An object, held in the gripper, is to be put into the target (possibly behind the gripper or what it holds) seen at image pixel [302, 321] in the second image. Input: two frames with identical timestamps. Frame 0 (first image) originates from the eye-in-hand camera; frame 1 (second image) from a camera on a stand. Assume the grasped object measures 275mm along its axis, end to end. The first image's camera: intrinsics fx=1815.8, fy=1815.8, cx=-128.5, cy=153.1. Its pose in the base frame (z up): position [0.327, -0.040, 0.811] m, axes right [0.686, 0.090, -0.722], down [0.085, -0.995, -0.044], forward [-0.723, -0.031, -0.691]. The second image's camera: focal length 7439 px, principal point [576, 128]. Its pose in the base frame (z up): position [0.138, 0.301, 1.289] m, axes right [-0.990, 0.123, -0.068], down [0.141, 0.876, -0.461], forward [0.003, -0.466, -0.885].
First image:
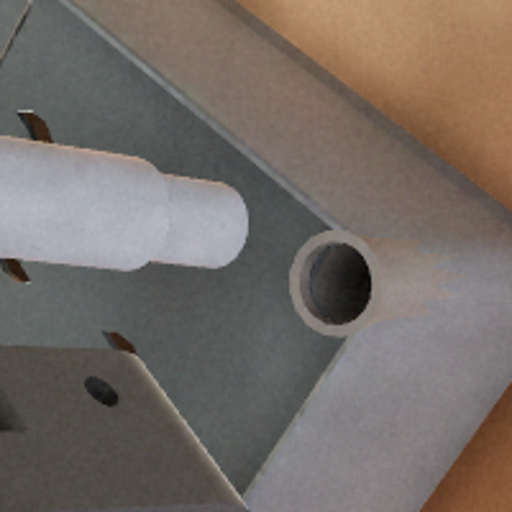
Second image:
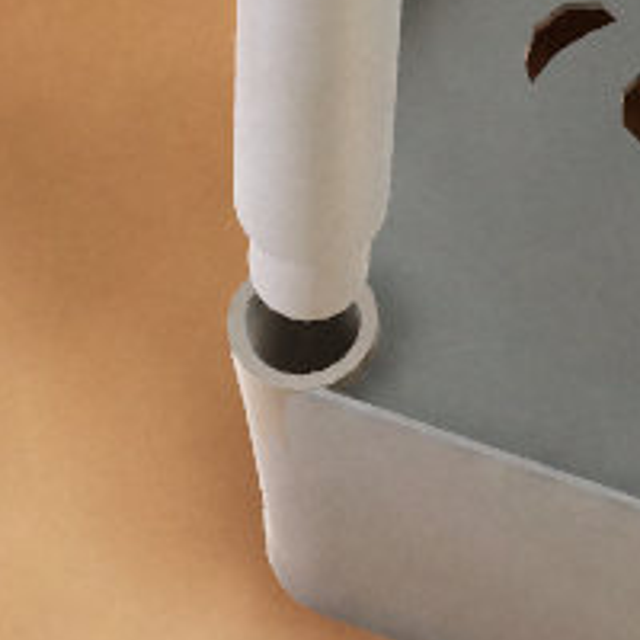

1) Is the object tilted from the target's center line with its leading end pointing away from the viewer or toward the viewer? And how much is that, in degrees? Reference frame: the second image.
Away, 4 deg

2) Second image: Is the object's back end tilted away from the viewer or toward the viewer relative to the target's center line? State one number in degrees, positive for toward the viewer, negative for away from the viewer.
+4

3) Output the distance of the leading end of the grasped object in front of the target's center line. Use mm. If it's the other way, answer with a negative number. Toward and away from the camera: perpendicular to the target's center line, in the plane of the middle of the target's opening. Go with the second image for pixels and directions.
+8.5

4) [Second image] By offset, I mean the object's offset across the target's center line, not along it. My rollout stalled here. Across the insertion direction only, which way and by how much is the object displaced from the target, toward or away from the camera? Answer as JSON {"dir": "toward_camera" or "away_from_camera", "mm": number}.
{"dir": "toward_camera", "mm": 8.5}
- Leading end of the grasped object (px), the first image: [214, 225]
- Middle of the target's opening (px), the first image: [334, 283]
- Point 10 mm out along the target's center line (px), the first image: [299, 283]
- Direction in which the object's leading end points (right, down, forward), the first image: [0.79, 0.11, 0.61]
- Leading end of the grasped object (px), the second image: [308, 265]
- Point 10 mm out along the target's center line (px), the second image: [293, 280]
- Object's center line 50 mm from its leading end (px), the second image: [316, 63]
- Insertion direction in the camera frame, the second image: [0.07, 0.46, 0.88]
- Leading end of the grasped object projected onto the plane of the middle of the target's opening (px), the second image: [335, 385]
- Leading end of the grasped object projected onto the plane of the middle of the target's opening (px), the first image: [325, 228]

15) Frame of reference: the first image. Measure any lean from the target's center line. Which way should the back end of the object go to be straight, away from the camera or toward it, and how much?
Toward the camera, 6 degrees.

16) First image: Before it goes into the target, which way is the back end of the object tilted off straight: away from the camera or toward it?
The back end is tilted 6° away from the camera.
